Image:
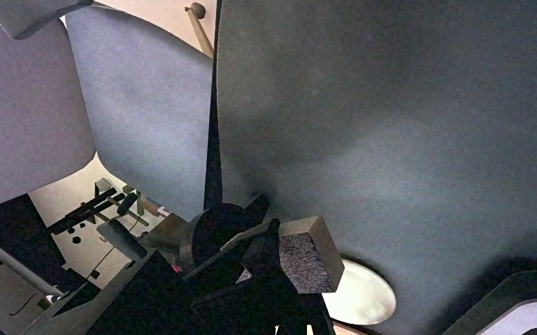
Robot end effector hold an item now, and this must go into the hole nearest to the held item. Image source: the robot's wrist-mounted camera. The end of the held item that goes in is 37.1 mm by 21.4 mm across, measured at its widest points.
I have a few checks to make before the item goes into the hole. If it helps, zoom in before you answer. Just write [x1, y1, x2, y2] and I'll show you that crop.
[140, 115, 360, 335]
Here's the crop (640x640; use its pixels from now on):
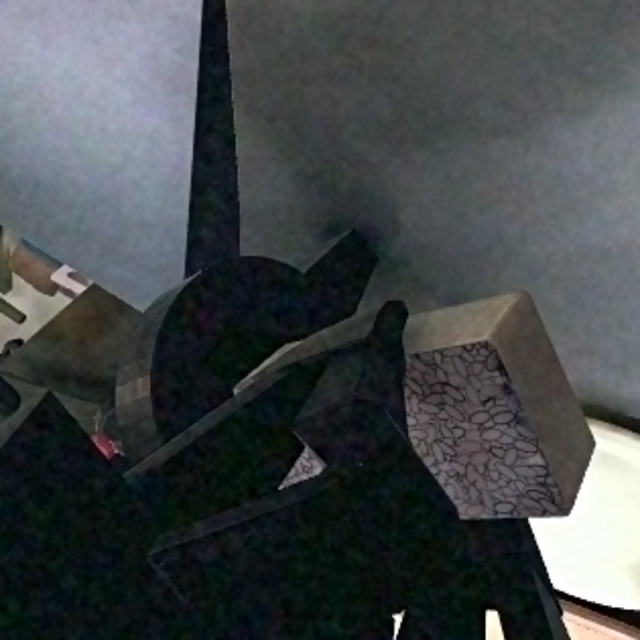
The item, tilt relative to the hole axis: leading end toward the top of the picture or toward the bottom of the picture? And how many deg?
Up, 4 degrees
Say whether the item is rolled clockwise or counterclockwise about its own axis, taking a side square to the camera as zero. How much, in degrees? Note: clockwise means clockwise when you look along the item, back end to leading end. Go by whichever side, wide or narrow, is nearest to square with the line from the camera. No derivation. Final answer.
Counterclockwise, 29 degrees
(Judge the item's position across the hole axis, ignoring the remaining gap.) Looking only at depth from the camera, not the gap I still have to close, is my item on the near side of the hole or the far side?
It's on the near side.
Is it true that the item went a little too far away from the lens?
No
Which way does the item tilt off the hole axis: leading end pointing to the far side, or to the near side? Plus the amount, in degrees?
Near side, 6 degrees
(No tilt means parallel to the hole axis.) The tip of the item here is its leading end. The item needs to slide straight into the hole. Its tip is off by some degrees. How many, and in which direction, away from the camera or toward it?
6 degrees, toward the camera.
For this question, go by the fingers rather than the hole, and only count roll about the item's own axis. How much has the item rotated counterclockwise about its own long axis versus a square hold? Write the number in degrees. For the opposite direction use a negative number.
-14
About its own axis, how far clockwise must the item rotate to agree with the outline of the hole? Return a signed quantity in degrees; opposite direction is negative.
-14
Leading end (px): (288, 430)
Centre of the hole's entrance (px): (272, 380)
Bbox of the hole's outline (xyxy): [202, 301, 333, 463]
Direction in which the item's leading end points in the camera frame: [-0.77, 0.31, 0.56]
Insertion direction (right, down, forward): [-0.69, 0.39, 0.61]
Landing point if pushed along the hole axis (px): (268, 434)
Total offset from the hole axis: 14.0 mm
